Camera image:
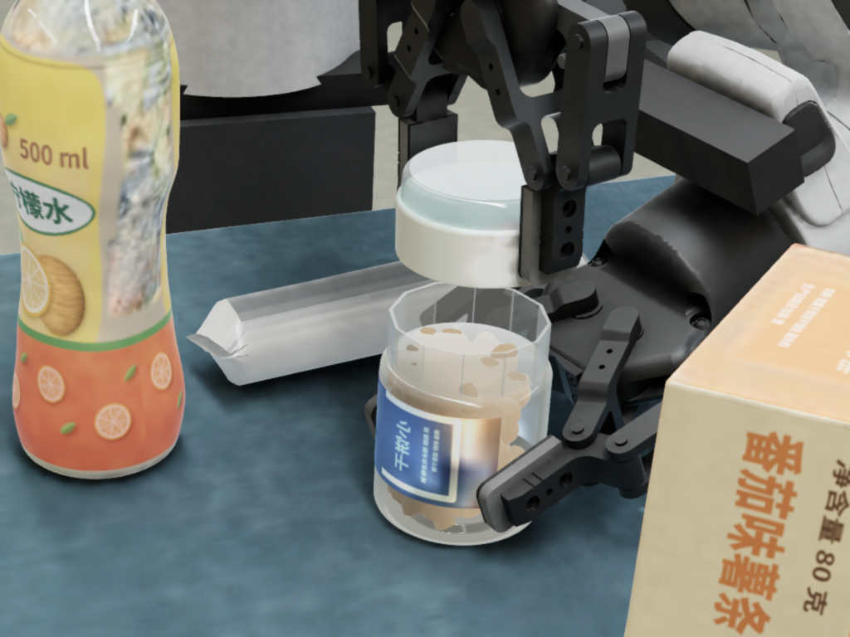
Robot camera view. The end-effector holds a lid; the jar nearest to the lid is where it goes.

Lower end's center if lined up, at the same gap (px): (473, 253)
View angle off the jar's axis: 63 deg
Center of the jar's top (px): (469, 315)
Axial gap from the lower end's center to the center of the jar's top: 26 mm
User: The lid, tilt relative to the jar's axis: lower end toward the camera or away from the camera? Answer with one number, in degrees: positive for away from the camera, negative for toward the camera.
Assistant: -1
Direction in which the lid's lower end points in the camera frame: [-0.02, 0.90, 0.44]
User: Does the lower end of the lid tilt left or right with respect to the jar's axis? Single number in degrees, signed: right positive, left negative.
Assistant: 2
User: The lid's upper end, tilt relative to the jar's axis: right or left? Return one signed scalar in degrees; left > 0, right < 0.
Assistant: 2
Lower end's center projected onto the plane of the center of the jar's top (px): (482, 311)
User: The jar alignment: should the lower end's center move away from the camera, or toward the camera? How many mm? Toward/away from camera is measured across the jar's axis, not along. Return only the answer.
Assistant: Toward, 4 mm
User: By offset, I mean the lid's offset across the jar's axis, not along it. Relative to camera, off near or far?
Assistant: Far
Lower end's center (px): (486, 249)
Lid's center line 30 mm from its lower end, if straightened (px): (491, 175)
